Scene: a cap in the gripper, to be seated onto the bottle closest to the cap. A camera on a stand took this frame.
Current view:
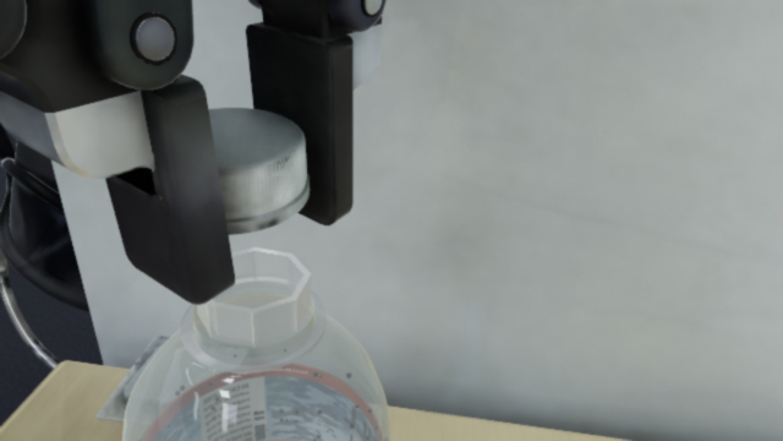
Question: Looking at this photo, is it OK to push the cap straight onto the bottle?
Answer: No. Tilt the cap's back end 4.6° away from the camera, pivoting on its leading end. Move the cap 2.6 mm right and 2.9 mm toward the camera. Then guide it straight on.
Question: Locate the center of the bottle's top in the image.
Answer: [253, 277]
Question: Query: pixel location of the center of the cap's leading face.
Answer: [234, 192]
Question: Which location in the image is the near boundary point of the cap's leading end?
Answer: [236, 235]
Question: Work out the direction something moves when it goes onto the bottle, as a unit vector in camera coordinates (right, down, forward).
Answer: [-0.08, 0.87, 0.48]
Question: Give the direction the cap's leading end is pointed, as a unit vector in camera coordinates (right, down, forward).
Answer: [-0.07, 0.83, 0.56]
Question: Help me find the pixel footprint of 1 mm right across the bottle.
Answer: 5.0
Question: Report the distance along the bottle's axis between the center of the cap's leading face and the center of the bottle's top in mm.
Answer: 18.3 mm
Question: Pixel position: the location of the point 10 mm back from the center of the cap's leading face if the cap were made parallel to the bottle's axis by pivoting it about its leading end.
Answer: [231, 143]
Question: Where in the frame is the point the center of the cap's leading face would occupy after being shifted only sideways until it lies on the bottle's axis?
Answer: [249, 198]
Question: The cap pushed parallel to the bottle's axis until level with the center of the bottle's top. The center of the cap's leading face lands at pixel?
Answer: [240, 270]
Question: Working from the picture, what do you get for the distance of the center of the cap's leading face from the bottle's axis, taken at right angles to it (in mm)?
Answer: 3.9 mm
